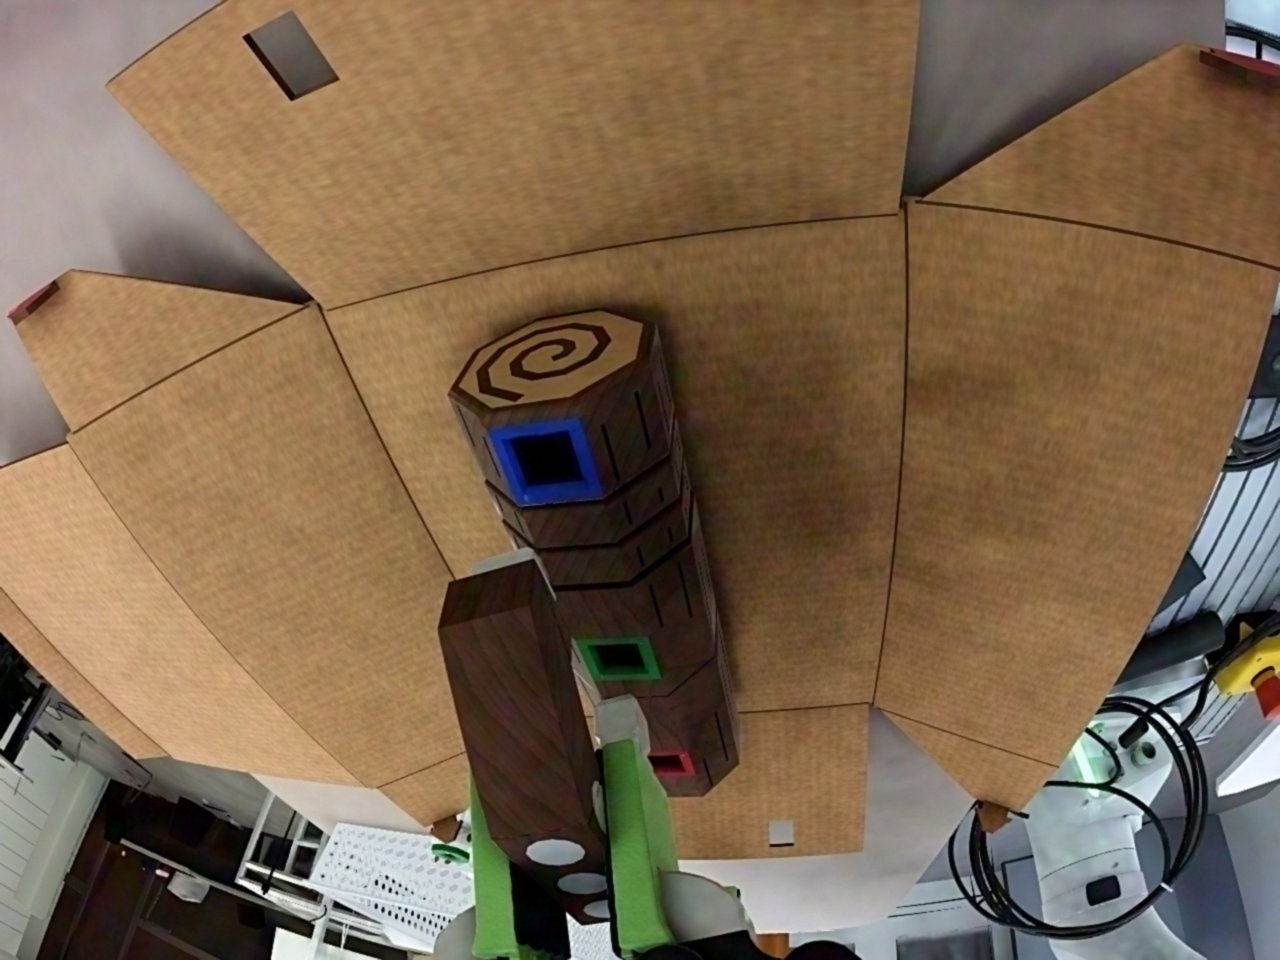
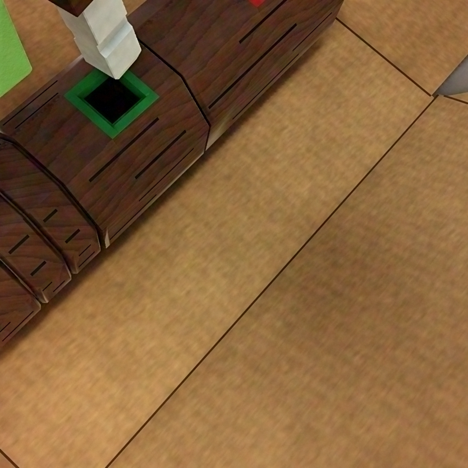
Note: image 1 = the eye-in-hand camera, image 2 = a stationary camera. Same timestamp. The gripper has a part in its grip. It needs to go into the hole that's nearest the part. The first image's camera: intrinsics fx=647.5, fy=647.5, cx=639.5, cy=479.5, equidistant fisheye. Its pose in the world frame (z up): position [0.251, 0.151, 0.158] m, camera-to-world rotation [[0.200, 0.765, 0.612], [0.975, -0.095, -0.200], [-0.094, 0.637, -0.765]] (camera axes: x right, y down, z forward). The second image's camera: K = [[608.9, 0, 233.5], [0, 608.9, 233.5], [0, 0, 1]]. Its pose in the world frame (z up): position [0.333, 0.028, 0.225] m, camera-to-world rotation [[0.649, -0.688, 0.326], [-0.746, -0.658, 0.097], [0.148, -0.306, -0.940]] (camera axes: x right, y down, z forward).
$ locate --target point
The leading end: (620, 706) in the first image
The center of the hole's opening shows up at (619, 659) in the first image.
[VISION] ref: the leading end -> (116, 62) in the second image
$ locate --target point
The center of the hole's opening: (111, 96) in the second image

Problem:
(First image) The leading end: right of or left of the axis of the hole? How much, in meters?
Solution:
right, 0.0021 m
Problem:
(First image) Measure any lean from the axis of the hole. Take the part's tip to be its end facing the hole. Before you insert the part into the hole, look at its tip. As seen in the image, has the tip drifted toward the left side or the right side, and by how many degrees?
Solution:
The left side, 9 degrees
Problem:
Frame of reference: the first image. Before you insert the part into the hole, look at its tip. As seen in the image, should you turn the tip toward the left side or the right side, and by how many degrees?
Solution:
The right side, 9 degrees
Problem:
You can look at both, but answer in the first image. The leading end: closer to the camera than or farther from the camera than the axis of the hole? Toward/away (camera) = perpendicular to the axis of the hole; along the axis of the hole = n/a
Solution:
farther
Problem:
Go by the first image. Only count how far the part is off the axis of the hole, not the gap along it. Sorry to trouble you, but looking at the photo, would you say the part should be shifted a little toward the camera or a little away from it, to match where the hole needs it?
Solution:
toward
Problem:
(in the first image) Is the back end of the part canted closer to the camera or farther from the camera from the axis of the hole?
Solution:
closer
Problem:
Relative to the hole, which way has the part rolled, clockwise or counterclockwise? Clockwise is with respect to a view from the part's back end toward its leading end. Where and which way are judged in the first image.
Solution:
counterclockwise
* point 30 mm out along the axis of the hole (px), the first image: (605, 752)
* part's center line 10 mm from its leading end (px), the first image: (622, 733)
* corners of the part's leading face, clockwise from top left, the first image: (597, 699), (632, 690), (642, 712), (608, 720)
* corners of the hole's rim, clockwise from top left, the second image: (79, 95), (111, 68), (143, 96), (112, 124)
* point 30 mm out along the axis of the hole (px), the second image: (107, 38)
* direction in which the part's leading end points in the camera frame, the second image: [0.10, 0.34, 0.94]
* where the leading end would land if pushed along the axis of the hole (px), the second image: (118, 86)
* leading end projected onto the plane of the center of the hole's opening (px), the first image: (625, 667)
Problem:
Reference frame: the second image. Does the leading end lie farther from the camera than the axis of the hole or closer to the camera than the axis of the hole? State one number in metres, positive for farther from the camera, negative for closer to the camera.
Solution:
0.0033
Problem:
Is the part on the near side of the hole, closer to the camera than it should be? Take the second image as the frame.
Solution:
No
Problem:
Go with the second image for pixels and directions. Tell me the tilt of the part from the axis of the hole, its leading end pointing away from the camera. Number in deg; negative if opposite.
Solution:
-4
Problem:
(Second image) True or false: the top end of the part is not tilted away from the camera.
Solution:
False
